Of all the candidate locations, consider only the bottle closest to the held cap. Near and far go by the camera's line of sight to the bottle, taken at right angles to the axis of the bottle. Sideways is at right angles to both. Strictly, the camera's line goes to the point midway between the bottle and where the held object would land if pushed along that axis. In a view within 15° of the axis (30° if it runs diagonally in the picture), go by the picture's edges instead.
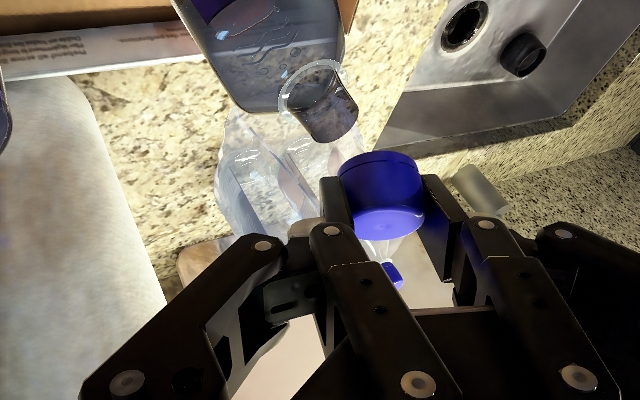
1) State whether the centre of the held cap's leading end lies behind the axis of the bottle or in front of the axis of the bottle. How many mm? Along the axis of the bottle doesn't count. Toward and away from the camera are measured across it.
in front, 5.8 mm

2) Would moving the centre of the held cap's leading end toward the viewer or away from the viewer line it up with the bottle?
away

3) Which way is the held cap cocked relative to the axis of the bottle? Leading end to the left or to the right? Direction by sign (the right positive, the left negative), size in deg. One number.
+26

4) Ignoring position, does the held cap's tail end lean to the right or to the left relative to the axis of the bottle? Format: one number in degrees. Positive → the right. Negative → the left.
-26
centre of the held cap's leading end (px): (376, 171)
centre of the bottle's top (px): (335, 122)
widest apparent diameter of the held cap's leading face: 81 px
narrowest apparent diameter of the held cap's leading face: 41 px
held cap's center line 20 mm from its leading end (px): (382, 221)
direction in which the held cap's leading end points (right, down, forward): [-0.04, -0.89, 0.46]
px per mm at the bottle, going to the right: 2.5
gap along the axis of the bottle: 32.0 mm
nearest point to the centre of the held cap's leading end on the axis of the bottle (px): (378, 179)
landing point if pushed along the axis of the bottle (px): (332, 113)
